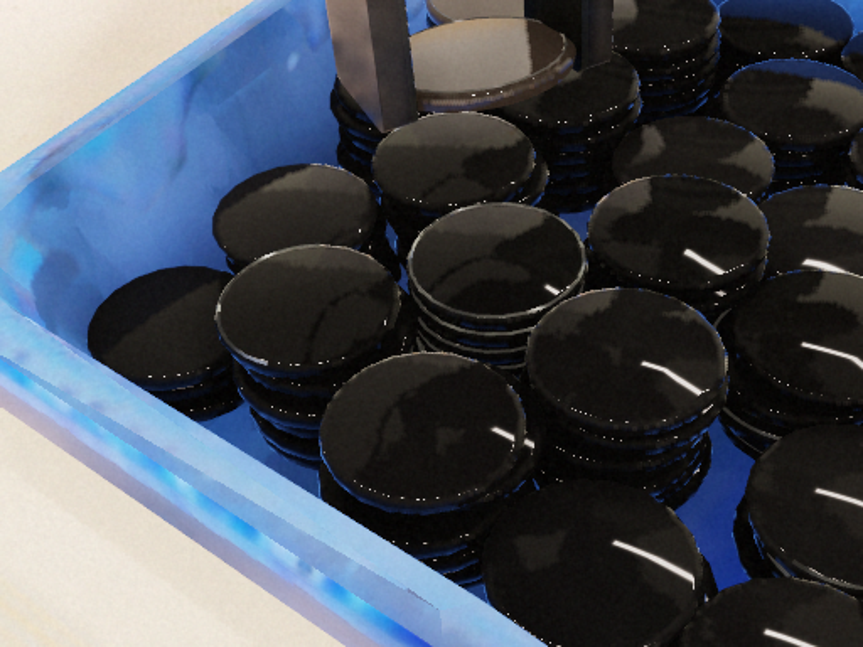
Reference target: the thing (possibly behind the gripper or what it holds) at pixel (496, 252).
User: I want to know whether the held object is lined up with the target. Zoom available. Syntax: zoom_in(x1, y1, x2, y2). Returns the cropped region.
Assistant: zoom_in(210, 0, 720, 510)
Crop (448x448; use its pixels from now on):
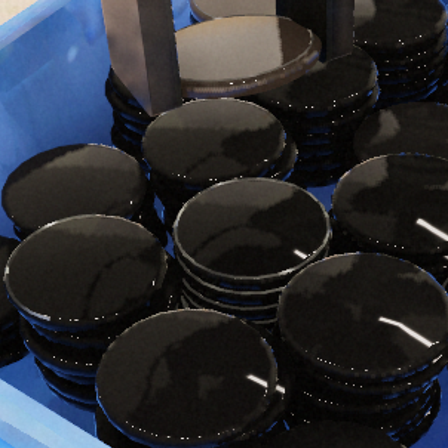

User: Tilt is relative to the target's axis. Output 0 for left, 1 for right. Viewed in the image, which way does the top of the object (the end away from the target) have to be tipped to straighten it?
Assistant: 1

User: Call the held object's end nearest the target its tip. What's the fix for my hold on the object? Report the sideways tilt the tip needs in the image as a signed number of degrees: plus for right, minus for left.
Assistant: -4°

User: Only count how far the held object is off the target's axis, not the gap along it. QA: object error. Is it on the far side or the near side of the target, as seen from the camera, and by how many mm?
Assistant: Far side, 5.1 mm

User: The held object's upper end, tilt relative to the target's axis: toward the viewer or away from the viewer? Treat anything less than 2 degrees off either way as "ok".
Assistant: away

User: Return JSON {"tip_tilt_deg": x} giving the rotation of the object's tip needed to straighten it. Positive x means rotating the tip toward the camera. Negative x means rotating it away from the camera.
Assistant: {"tip_tilt_deg": -9}

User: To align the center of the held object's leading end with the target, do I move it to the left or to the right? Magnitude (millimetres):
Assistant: 2.4 mm right

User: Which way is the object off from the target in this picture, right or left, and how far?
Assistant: Left, 2.4 mm
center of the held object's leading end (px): (232, 60)
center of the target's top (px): (251, 221)
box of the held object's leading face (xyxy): [145, 26, 320, 99]
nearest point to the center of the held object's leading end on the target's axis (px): (245, 73)
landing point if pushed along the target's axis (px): (240, 207)
